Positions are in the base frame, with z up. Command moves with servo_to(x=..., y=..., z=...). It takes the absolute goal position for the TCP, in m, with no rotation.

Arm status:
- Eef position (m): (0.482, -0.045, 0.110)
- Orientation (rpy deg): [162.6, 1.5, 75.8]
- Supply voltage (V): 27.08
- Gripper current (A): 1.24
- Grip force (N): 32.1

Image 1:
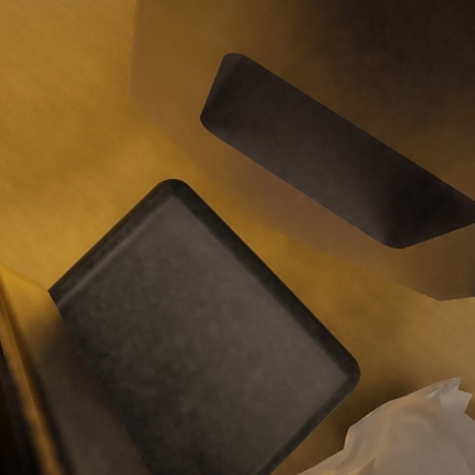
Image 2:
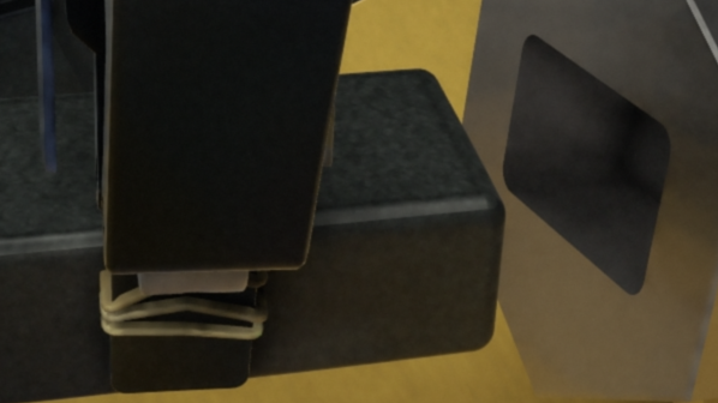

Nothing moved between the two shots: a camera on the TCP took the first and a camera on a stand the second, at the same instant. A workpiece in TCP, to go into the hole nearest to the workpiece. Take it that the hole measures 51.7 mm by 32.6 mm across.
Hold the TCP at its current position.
servo_to(x=0.482, y=-0.045, z=0.110)
